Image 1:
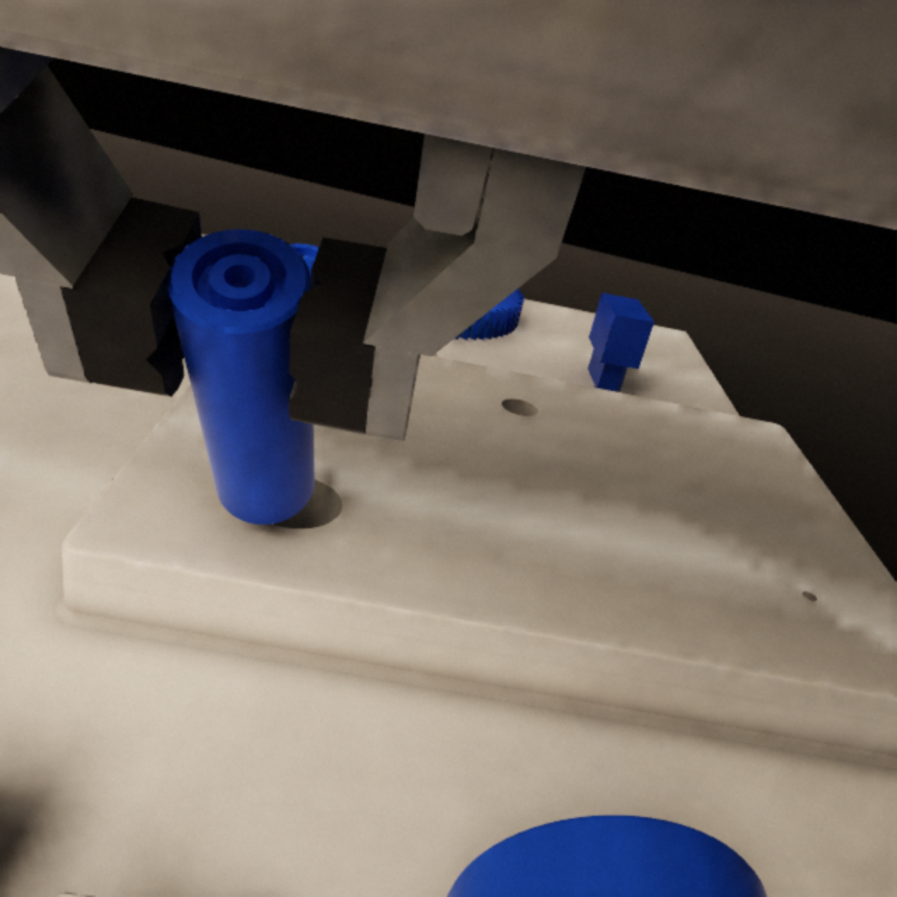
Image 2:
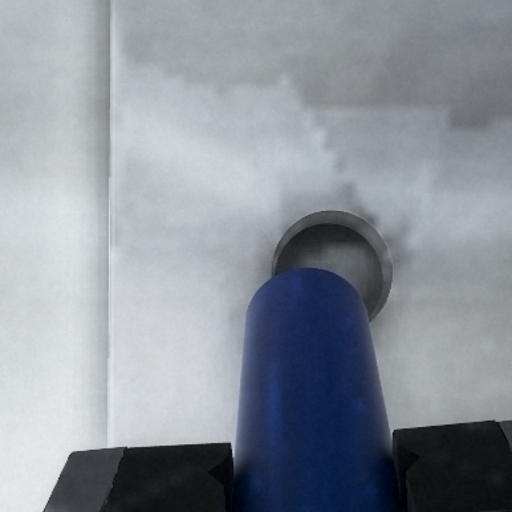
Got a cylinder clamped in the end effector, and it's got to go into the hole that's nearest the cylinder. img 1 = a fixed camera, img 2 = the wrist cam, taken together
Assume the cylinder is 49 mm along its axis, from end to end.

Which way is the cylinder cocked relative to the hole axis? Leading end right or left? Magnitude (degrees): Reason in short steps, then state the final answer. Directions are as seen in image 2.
Leading end at (306, 323)
30 mm back along its center line: (315, 476)
If it were straight, that would be at (310, 315)
The difference has a component of 4.9 px right
At about 10.16 px/mm, that's 4.9 / 10.16 = 0.5 mm
Its top leans asin(0.5 / 30) = 1° that way, so its leading end points left
So: Left, 1°
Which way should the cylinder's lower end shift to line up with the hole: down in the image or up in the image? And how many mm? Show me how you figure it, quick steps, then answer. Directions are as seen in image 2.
Leading end at (306, 323), hole at (332, 271)
Gap along the axis ≈ 7.1 mm
Pushed straight in, it lands at (305, 324)
Its miss has a component of 53.7 px down in the image
Scale that way ≈ 7.48 px/mm
Offset = 53.7 / 7.48 = 7.2 mm
So: Up, 7.2 mm
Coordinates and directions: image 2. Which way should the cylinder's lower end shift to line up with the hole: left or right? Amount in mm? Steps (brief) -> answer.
Leading end at (306, 323), hole at (332, 271)
Gap along the axis ≈ 7.1 mm
Pushed straight in, it lands at (305, 324)
Its miss has a component of 26.6 px left
Scale that way ≈ 7.19 px/mm
Offset = 26.6 / 7.19 = 3.7 mm
So: Right, 3.7 mm
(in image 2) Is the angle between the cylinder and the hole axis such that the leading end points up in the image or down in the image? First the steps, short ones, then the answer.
Leading end at (306, 323)
30 mm back along its center line: (315, 476)
If it were straight, that would be at (310, 315)
The difference has a component of 162.2 px down in the image
At about 10.93 px/mm, that's 162.2 / 10.93 = 14.8 mm
Its top leans asin(14.8 / 30) = 30° that way, so its leading end points up in the image
So: Up
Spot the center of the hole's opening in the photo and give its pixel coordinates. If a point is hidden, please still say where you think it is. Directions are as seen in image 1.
(295, 500)
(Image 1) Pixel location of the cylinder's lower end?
(265, 482)
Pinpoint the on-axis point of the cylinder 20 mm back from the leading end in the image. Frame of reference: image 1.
(257, 416)
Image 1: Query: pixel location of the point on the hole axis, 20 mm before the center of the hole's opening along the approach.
(307, 400)
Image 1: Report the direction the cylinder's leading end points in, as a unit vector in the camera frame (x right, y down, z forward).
[-0.13, 0.52, 0.85]
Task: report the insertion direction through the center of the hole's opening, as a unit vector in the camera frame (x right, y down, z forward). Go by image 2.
[-0.01, 0.33, 0.94]
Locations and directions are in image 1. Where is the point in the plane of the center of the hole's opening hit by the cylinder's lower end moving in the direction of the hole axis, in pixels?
(262, 517)
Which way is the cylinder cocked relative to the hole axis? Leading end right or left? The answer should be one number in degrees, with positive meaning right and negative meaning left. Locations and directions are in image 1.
5
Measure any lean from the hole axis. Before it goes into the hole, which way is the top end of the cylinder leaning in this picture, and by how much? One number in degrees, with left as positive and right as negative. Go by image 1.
5°
